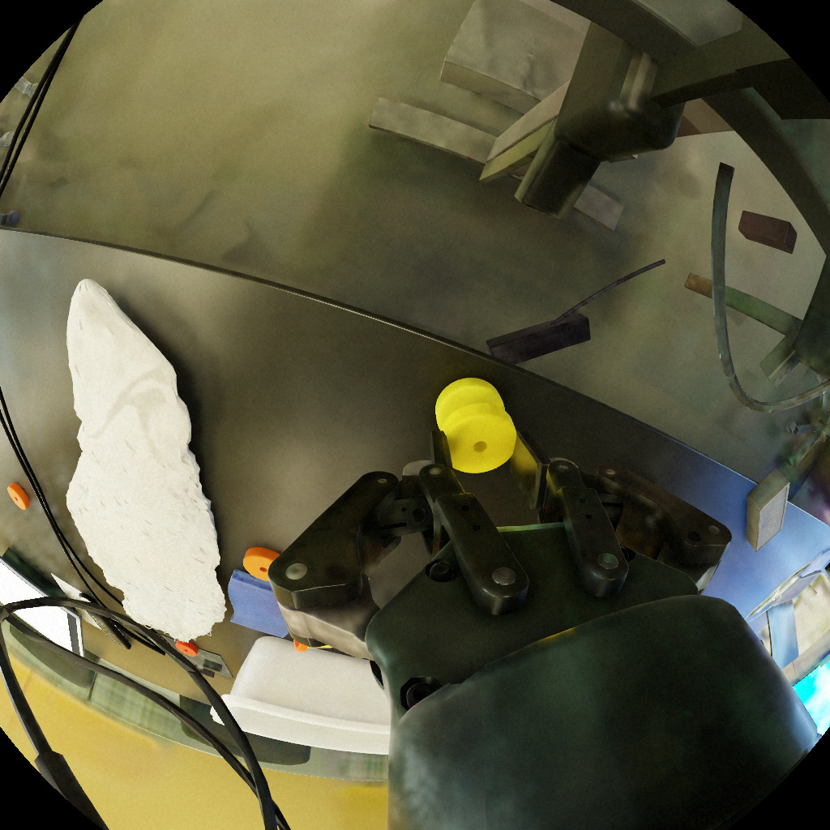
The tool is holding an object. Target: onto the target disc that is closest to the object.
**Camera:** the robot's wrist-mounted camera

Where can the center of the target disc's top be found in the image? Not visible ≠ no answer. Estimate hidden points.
(471, 417)
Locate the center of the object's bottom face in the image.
(476, 432)
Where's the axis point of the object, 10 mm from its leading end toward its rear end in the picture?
(480, 445)
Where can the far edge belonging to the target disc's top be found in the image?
(479, 443)
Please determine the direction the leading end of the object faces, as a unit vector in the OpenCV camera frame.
[-0.03, -0.59, 0.80]
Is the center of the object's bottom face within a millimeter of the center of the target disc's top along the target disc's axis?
no
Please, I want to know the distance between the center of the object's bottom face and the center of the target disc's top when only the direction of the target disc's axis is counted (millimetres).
14
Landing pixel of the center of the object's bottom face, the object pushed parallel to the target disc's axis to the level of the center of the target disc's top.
(472, 417)
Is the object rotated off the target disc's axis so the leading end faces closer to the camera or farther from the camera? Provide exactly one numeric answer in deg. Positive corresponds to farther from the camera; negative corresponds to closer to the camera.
-5
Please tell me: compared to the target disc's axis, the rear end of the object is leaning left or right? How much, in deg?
2° left
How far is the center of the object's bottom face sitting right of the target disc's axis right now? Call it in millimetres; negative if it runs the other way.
0
